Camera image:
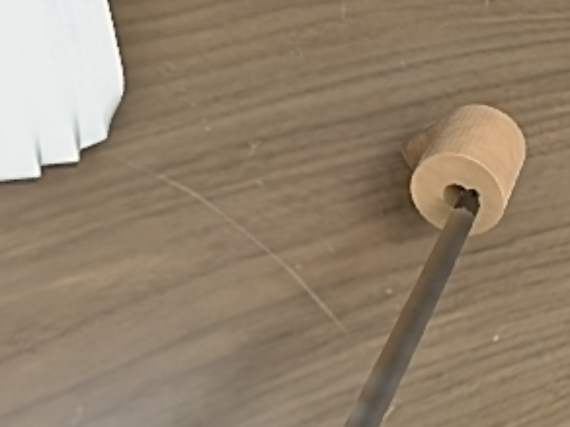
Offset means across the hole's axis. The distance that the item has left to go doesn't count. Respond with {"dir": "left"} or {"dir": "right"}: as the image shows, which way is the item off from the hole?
{"dir": "right"}
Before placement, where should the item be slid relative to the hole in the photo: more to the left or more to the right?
It should be slid more to the left.
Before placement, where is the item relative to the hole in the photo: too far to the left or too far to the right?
It's too far to the right.
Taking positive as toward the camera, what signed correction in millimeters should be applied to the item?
-4.8 mm
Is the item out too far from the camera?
No
